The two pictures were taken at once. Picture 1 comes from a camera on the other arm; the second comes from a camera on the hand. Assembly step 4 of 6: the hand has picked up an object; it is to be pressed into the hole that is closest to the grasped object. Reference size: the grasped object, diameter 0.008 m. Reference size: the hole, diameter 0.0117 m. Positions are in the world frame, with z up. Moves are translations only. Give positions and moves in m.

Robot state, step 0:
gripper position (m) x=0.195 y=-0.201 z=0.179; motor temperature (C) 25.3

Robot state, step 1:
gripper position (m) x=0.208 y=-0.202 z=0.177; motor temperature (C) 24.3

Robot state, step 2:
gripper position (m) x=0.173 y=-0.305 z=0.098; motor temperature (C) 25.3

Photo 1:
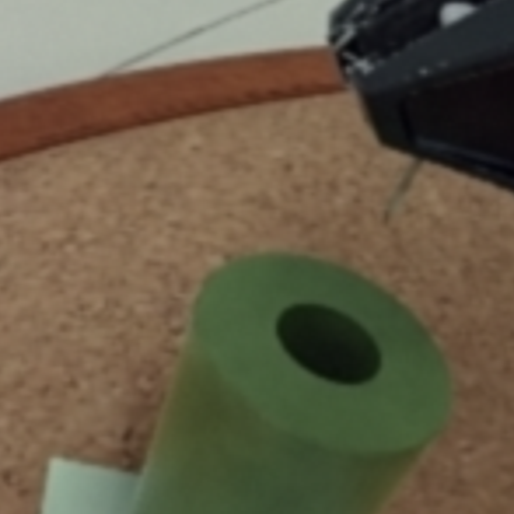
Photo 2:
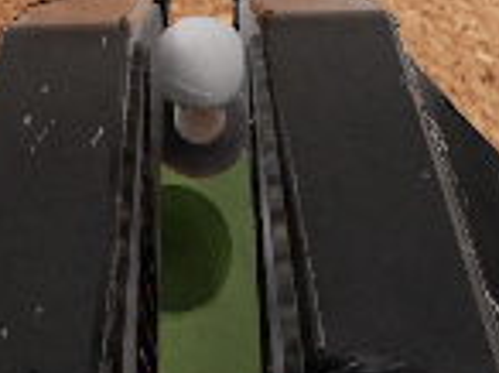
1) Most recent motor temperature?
25.3 C

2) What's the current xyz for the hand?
x=0.173 y=-0.305 z=0.098

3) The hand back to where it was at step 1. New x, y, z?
x=0.208 y=-0.202 z=0.177
